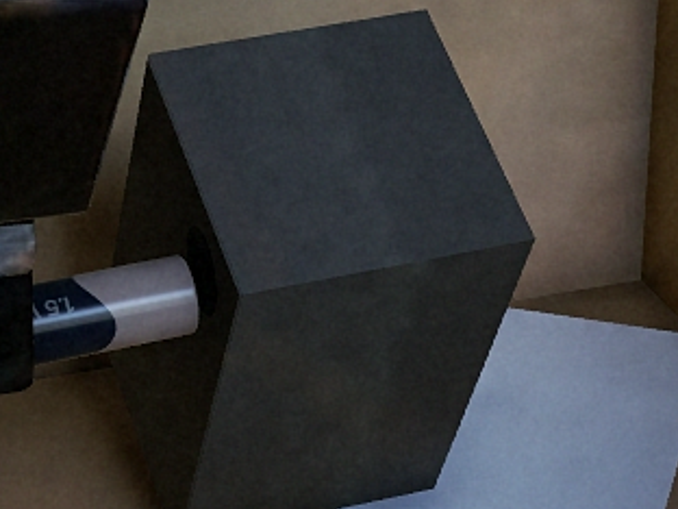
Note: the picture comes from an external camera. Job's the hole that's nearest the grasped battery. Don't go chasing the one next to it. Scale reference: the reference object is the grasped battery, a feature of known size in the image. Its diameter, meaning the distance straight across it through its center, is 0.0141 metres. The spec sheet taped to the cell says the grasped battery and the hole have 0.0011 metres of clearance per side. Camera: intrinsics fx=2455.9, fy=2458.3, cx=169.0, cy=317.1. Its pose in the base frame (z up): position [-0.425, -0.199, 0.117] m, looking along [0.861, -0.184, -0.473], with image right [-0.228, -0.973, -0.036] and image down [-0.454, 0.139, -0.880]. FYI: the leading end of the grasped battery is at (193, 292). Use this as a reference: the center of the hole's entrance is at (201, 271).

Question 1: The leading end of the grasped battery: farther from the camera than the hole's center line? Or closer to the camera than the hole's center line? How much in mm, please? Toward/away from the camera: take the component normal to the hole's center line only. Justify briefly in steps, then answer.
Leading end at (193, 292), hole at (201, 271)
Gap along the axis ≈ 2.5 mm
Pushed straight in, it lands at (206, 289)
Its miss has a component of 1.5 px closer to the camera
Scale that way ≈ 1.58 px/mm
Offset = 1.5 / 1.58 = 0.9 mm
Final answer: Closer, 0.9 mm
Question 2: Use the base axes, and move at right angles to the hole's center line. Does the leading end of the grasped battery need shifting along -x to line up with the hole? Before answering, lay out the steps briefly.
Move down in the image ≈ -3.5 mm, along [-0.48, -0.04, -0.88]
Move farther from the camera ≈ 1.0 mm, along [0.87, 0.08, -0.48]
x: -3.5 × -0.48 + 1.0 × 0.87 = 2.6 mm
Final answer: No
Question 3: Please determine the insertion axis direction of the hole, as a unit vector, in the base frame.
[0.09, -1.00, 0.00]
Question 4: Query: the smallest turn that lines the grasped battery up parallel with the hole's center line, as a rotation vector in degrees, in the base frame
[1, 0, 0]
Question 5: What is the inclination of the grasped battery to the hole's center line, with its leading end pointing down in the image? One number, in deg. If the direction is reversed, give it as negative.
-1
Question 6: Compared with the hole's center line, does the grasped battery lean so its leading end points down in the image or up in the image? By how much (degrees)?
Up, 1°
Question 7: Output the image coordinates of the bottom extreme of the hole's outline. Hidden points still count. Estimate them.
(209, 316)
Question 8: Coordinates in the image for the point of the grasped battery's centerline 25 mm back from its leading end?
(57, 320)
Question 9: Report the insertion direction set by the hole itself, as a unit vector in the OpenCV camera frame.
[0.95, -0.18, 0.26]
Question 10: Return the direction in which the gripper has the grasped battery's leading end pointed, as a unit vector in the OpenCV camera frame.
[0.95, -0.20, 0.25]
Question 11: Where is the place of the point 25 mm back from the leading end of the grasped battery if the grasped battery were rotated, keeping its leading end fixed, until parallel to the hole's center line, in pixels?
(57, 318)
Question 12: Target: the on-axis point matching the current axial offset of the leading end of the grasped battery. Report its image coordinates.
(188, 273)
